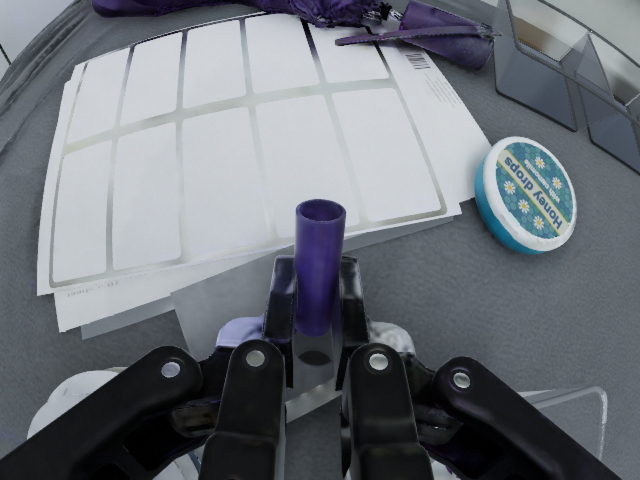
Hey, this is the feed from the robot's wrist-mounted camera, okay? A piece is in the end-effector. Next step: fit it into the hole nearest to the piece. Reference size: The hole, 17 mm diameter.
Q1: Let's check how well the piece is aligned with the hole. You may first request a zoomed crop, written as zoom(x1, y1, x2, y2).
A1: zoom(210, 160, 430, 380)
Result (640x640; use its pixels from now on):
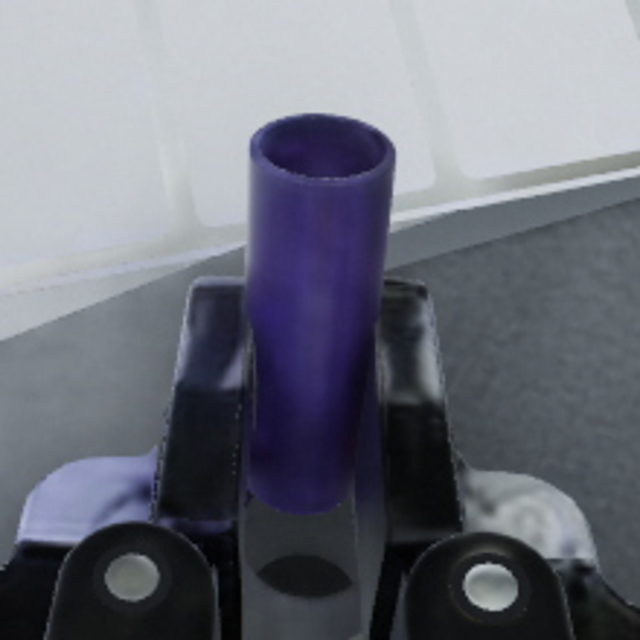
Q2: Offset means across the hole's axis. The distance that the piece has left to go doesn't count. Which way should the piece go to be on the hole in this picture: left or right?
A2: right
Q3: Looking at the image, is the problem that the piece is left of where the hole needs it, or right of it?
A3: It's left of it.
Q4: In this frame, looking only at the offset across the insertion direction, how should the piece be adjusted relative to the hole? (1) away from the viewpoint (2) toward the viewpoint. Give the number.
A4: 2
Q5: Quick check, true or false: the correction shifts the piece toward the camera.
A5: True
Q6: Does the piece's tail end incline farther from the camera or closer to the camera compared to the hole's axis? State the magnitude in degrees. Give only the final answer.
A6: Farther, 14°
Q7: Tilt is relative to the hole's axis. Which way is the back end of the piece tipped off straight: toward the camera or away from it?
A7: The back end is tipped away from the camera.
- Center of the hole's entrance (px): [309, 533]
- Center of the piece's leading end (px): [301, 471]
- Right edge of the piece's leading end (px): [359, 475]
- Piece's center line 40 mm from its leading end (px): [319, 192]
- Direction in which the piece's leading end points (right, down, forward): [-0.06, 0.83, 0.55]
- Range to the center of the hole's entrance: 11.8 cm
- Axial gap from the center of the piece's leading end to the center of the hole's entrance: 3.1 mm
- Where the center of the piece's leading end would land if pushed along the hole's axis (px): [300, 482]
